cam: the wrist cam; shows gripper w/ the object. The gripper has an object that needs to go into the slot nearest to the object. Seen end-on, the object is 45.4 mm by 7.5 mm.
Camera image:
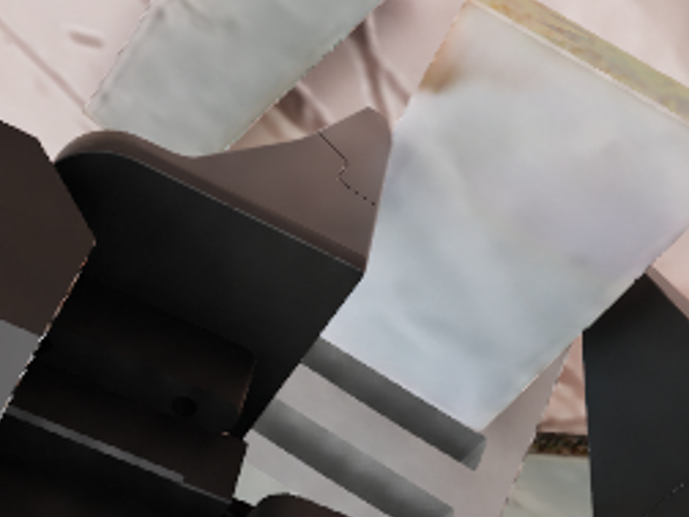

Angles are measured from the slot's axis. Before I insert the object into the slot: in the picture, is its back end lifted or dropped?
Dropped

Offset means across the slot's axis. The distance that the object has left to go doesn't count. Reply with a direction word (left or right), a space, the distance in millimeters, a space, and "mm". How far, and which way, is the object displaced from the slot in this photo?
left 4.0 mm

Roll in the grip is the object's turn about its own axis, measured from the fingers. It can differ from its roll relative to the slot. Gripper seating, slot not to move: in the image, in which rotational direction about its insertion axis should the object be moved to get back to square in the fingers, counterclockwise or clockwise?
Counterclockwise

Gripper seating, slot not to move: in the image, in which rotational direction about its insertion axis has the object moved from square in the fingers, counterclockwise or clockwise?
Clockwise

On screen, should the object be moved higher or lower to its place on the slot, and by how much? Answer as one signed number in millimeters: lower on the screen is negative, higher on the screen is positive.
-2.2 mm

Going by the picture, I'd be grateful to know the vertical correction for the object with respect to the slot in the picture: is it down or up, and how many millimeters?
Down, 2.2 mm

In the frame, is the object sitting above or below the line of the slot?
Above
